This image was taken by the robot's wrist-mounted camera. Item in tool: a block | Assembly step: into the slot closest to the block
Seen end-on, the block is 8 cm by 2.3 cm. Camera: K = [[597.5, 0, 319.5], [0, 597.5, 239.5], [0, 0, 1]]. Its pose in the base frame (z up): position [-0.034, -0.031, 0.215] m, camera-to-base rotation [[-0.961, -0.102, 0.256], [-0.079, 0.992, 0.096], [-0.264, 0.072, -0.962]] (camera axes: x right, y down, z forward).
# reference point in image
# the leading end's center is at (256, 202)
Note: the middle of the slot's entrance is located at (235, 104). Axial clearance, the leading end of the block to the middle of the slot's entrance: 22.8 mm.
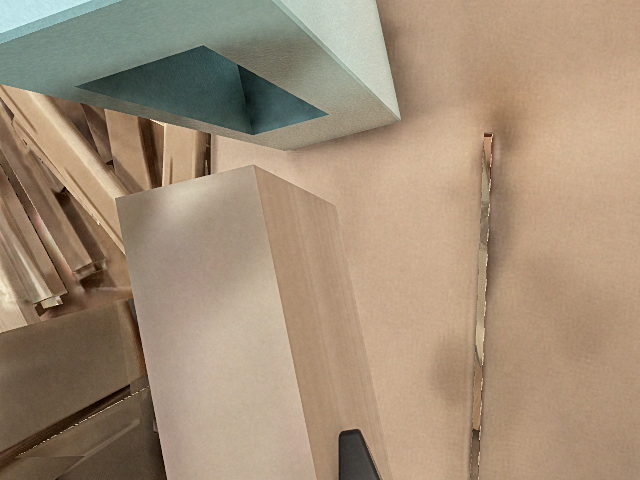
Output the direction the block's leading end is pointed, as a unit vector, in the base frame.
[0.31, -0.95, -0.07]
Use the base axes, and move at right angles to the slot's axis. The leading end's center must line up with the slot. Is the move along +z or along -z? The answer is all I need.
-z
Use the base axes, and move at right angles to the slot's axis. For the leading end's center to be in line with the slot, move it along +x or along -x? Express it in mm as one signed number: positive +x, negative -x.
1.2
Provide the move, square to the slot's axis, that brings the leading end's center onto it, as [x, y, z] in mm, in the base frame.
[1.2, 0.4, -3.4]
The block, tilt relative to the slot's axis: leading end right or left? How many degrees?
Right, 1°
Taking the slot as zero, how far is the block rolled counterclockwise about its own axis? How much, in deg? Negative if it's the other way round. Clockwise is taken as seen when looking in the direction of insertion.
-5
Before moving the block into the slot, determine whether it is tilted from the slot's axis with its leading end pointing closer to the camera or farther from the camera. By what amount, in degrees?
Farther, 4°
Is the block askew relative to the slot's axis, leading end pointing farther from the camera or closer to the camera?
Farther
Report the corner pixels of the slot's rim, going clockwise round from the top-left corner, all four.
(73, 86), (203, 45), (329, 114), (252, 135)
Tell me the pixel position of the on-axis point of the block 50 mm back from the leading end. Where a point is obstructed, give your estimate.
(302, 430)
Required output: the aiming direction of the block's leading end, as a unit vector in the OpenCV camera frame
[-0.20, -0.98, 0.06]
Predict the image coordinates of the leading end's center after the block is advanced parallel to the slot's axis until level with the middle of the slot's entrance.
(234, 100)
